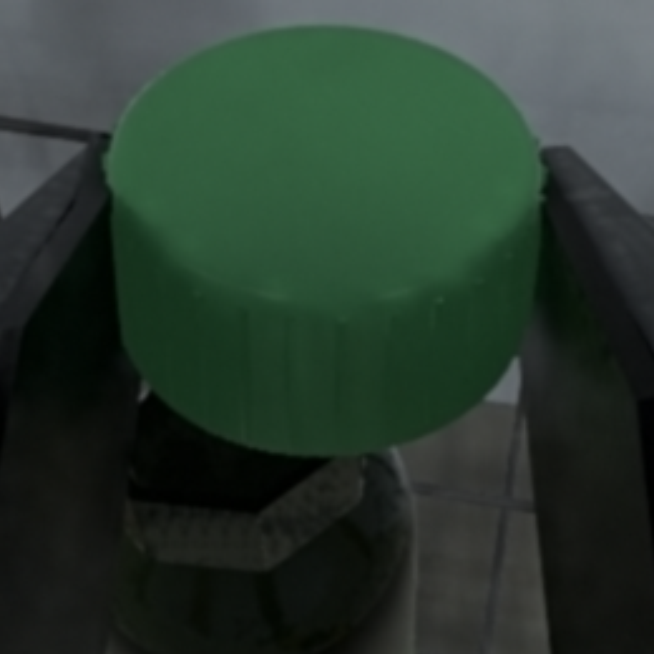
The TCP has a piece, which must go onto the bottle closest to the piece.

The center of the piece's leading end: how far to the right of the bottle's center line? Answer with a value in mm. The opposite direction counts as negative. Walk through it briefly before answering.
Lower end at [323, 296], bottle at [222, 368]
Gap along the axis ≈ 16.5 mm
Pushed straight on, it lands at [329, 383]
Its miss has a component of 104.3 px right
Scale that way ≈ 10.23 px/mm
Offset = 104.3 / 10.23 = 10.2 mm
Final answer: 10.2
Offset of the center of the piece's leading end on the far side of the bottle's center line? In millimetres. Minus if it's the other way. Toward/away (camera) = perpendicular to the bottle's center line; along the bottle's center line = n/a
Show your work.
Lower end at [323, 296], bottle at [222, 368]
Gap along the axis ≈ 16.5 mm
Pushed straight on, it lands at [329, 383]
Its miss has a component of 29.1 px to the near side
Scale that way ≈ 9.06 px/mm
Offset = 29.1 / 9.06 = 3.2 mm
Final answer: -3.2
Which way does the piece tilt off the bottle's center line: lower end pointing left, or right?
Left
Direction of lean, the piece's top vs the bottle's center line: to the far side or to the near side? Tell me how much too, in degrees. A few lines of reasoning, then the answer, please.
Lower end at [323, 296]
10 mm back along its center line: [324, 214]
If it were straight, that would be at [319, 236]
The difference has a component of 22.4 px to the far side
At about 9.87 px/mm, that's 22.4 / 9.87 = 2.3 mm
Its top leans asin(2.3 / 10) = 13° that way, so its lower end points to the near side
Final answer: Far side, 13°
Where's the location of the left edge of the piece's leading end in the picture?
[114, 314]
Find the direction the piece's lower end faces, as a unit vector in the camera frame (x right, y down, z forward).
[-0.03, 0.77, 0.64]
